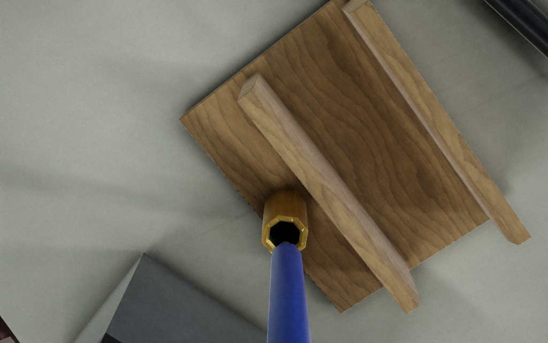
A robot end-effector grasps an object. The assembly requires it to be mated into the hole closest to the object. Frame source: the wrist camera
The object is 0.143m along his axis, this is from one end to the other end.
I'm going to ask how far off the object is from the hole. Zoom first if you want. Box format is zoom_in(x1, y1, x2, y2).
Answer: zoom_in(230, 210, 340, 320)
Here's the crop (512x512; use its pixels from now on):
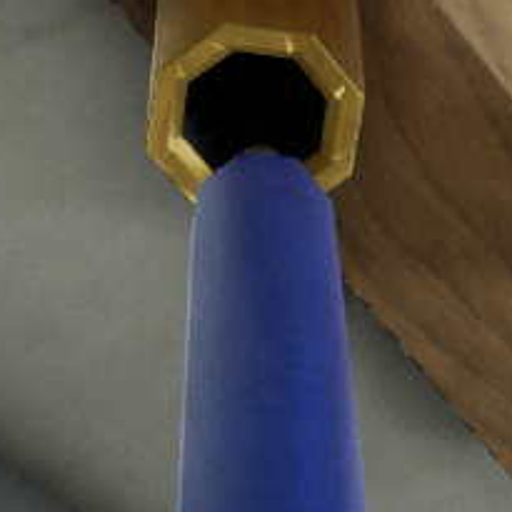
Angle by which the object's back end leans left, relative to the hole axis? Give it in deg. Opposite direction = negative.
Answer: 0
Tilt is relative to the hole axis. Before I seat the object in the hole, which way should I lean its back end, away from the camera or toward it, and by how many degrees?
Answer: Away from the camera, by 10 degrees.
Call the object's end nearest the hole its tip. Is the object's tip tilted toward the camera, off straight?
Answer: No.
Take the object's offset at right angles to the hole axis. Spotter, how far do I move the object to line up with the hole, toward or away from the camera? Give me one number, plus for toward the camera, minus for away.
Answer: +1.4 mm
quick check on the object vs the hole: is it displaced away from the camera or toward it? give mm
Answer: away from the camera, 1.4 mm
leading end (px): (259, 161)
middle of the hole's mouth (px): (254, 123)
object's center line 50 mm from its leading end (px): (266, 395)
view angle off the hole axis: 26°
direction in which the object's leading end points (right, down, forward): [0.01, -0.16, 0.99]
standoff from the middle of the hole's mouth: 4.1 mm
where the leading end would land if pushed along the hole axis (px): (259, 138)
